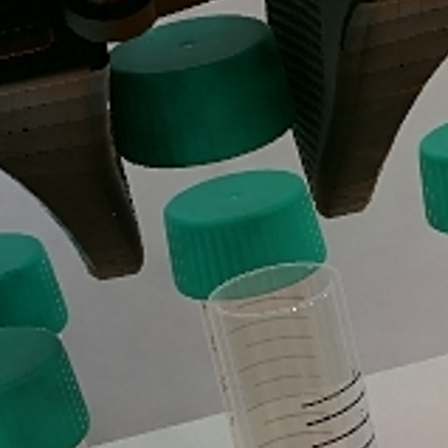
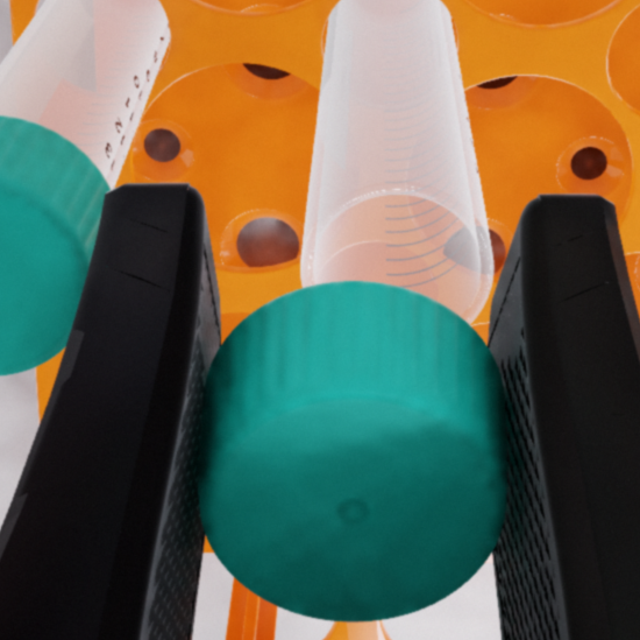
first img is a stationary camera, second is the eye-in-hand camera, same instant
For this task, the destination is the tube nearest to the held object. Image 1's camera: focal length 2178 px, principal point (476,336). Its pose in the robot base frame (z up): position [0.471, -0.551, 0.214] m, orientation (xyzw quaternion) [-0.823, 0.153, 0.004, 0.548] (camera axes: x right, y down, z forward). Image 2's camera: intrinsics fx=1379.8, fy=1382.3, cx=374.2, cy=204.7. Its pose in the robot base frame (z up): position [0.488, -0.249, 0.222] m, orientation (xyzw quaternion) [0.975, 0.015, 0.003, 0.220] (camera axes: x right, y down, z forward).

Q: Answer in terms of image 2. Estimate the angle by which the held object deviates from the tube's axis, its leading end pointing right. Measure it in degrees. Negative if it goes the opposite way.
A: 0
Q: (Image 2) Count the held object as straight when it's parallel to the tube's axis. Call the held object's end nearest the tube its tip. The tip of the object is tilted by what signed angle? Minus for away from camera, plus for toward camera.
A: +3°
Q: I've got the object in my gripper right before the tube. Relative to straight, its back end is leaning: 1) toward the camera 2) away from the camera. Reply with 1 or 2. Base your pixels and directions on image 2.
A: 2
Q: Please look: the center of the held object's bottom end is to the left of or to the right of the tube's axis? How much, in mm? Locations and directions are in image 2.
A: 3.3 mm left
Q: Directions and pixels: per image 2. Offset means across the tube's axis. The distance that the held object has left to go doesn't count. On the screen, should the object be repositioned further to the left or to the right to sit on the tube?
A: It should be repositioned further to the right.
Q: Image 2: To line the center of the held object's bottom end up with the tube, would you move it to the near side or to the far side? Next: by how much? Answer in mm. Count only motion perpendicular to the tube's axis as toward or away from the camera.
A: 0.4 mm to the far side
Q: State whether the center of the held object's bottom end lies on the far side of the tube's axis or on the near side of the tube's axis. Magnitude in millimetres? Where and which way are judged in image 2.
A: 0.4 mm to the near side
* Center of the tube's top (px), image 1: (273,289)
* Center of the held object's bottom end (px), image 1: (207,132)
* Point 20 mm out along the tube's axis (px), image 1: (237,135)
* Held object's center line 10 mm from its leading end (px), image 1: (189,52)
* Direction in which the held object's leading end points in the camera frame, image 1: [0.15, 0.88, 0.45]
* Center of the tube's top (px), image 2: (397,271)
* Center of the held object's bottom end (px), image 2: (354,406)
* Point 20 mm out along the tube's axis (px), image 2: (401,402)
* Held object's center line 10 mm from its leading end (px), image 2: (352,500)
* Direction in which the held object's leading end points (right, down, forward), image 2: [0.00, -0.48, 0.88]
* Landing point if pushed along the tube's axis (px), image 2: (357,266)
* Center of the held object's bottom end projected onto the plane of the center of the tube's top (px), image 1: (246,295)
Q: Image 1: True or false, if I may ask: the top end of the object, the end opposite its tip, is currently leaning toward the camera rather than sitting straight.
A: True
